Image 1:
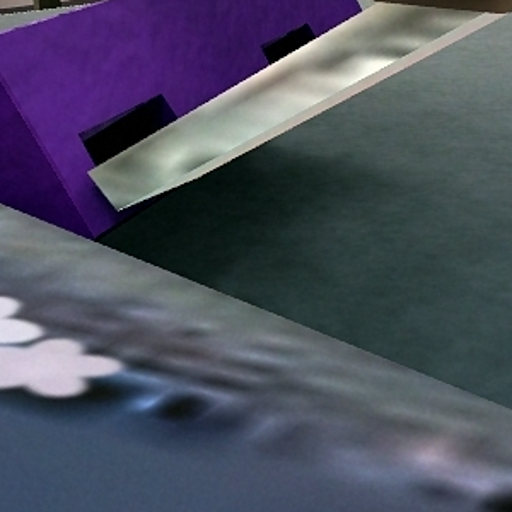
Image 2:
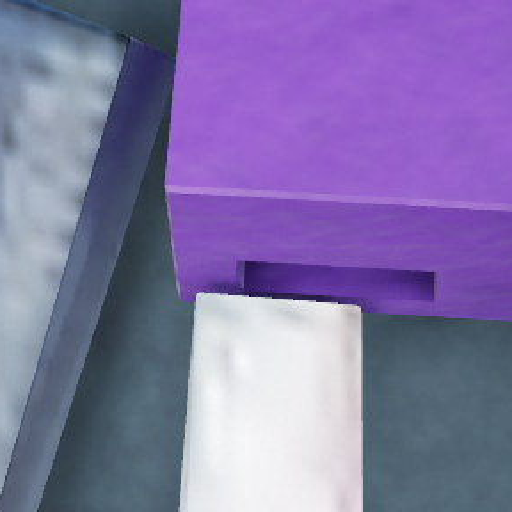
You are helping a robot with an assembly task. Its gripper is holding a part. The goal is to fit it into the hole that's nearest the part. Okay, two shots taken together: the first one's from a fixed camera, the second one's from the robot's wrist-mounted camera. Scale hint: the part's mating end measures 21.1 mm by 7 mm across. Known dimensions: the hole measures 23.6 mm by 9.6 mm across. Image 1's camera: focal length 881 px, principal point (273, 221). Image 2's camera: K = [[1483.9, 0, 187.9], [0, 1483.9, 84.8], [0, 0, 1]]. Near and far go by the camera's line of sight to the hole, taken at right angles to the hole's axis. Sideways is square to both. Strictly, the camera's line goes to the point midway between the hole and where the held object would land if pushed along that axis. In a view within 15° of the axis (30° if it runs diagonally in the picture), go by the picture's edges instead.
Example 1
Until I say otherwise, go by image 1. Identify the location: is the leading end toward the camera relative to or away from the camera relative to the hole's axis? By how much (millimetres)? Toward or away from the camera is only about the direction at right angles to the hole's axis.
toward, 6.7 mm
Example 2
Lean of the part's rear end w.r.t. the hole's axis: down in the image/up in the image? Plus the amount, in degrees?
up, 0.5°
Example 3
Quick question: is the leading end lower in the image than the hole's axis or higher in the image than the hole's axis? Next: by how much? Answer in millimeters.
lower, 5.7 mm
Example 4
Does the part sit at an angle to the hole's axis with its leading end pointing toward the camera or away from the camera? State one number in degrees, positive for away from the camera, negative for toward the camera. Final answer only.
-0.6
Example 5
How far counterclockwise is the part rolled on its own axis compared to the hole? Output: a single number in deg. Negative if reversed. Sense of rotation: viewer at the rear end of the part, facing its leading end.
-7.1
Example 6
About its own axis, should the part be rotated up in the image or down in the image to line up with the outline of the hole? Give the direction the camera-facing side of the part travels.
down
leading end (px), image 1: (138, 178)
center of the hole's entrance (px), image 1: (138, 137)
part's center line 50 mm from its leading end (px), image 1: (402, 31)
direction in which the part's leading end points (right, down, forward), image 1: [-0.74, 0.34, 0.58]
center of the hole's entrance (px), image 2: (336, 281)
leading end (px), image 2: (277, 308)
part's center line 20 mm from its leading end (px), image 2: (271, 474)
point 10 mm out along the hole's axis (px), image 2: (334, 364)
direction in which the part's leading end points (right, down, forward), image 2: [0.07, -0.87, 0.48]
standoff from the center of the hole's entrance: 1.7 mm
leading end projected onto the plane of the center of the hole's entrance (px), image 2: (278, 295)
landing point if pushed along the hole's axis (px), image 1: (131, 182)
